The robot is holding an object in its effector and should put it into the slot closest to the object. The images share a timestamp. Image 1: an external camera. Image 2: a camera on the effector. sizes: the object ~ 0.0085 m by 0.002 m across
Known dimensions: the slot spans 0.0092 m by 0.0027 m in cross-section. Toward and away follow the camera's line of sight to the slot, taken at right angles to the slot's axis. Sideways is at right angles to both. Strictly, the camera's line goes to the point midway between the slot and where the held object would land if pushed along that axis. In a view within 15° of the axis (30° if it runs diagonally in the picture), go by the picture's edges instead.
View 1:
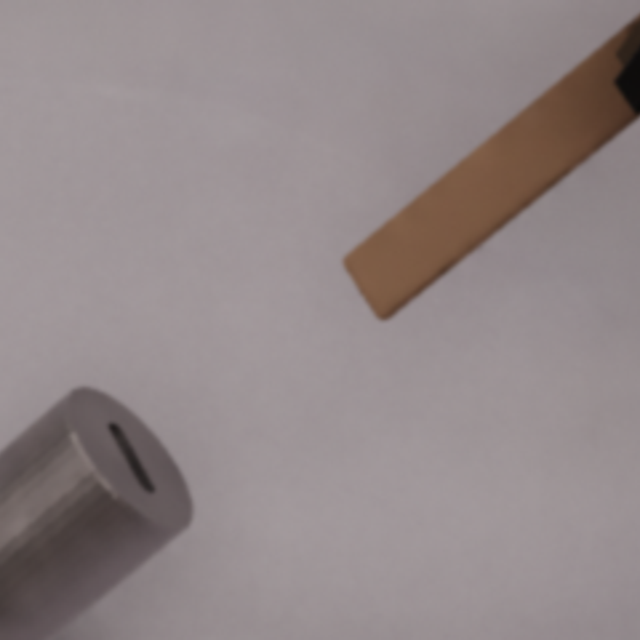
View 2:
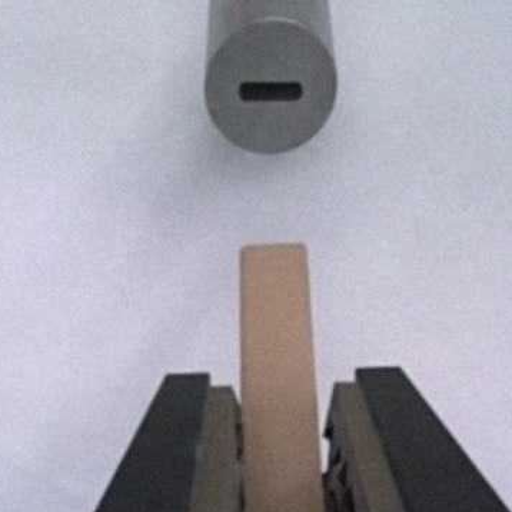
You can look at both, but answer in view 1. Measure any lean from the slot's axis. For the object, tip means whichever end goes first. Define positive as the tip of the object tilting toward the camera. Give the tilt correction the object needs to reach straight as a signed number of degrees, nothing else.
-3
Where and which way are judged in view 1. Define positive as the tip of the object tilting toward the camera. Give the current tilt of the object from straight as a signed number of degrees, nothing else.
3
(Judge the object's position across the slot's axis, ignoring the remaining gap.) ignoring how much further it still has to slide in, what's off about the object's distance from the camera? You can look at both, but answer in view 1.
it's too far
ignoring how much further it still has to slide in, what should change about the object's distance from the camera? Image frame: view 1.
make it closer
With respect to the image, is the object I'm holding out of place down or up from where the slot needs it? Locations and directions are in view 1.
down
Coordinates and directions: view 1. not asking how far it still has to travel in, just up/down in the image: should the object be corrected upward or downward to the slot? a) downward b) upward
b
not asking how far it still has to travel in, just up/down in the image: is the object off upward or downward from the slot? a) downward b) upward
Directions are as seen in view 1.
a
